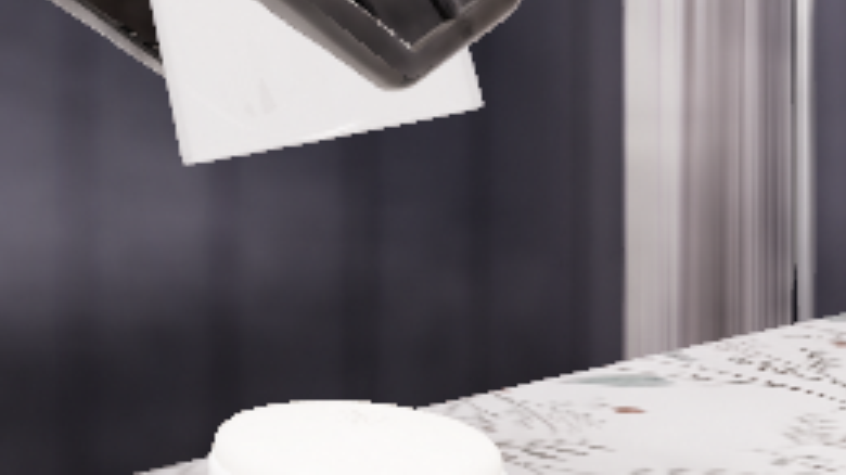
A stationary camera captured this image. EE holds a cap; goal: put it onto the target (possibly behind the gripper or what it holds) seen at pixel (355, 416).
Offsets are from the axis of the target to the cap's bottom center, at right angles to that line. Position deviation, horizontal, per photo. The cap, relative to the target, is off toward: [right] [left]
Left
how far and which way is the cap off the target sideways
2 mm left
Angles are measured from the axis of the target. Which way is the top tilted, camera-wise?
Away from the camera.
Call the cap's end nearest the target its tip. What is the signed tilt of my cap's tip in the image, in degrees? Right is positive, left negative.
13°
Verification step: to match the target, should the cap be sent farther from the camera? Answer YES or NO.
NO
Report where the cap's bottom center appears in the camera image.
(331, 136)
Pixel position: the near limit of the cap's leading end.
(325, 135)
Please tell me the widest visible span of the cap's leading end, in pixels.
305 px
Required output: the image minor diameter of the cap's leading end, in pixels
3 px
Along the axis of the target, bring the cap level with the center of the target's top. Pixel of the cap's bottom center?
(332, 382)
